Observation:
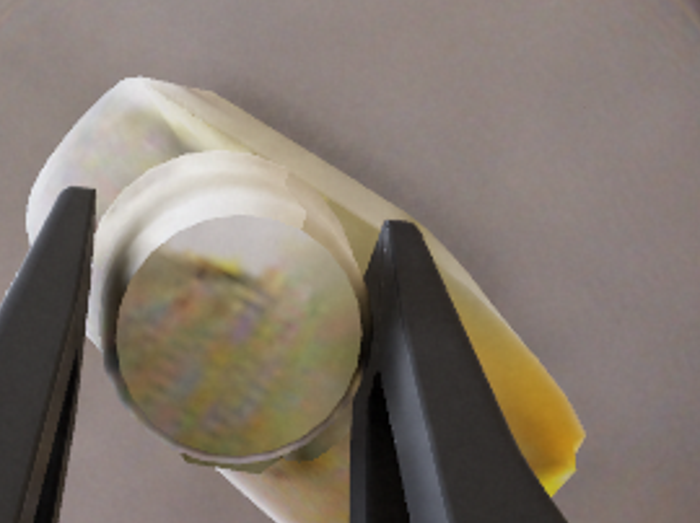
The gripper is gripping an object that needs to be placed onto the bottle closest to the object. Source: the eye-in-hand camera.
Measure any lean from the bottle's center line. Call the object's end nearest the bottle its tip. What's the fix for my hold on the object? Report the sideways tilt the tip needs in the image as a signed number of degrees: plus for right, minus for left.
10°
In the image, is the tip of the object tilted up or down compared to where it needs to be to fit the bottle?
up
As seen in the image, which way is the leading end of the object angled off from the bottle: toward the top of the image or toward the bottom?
top
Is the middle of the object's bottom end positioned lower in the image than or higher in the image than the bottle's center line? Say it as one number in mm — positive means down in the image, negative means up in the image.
-15.0
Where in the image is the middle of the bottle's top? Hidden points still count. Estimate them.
(235,381)
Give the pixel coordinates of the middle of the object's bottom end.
(218,282)
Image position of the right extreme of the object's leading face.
(350,280)
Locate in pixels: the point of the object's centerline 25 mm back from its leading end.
(238,333)
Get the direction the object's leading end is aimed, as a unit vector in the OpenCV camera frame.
[-0.09, -0.15, 0.98]
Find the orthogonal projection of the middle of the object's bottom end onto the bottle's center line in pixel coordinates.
(220,414)
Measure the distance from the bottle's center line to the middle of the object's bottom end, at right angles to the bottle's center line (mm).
15.0 mm
